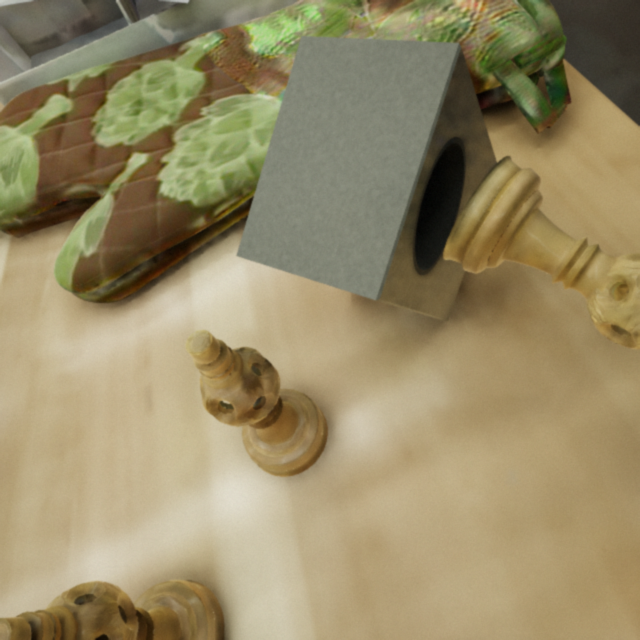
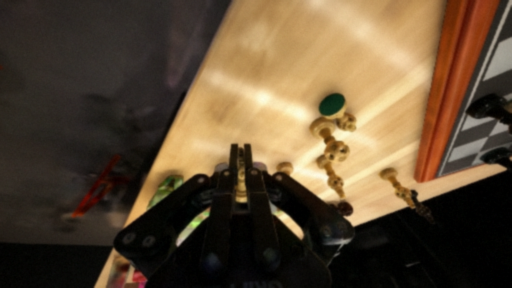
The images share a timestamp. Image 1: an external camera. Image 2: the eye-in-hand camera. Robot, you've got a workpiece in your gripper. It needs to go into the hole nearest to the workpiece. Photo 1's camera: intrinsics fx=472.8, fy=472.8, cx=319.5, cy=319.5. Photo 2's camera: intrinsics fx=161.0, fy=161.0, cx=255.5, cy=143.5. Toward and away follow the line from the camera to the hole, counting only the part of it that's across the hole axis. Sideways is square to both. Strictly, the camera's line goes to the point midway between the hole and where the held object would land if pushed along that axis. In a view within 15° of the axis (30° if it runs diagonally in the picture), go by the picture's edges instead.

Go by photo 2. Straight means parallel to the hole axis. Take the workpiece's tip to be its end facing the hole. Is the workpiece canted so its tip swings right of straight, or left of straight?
Left

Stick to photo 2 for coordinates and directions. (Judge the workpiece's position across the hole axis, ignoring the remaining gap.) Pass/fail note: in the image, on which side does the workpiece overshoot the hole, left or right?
Left

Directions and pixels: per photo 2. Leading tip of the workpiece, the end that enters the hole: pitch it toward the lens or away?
Away

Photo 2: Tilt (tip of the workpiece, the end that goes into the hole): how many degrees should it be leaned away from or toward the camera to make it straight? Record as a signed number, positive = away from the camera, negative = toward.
7°

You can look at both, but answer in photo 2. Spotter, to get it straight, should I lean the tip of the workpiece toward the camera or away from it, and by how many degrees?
Away from the camera, 7°
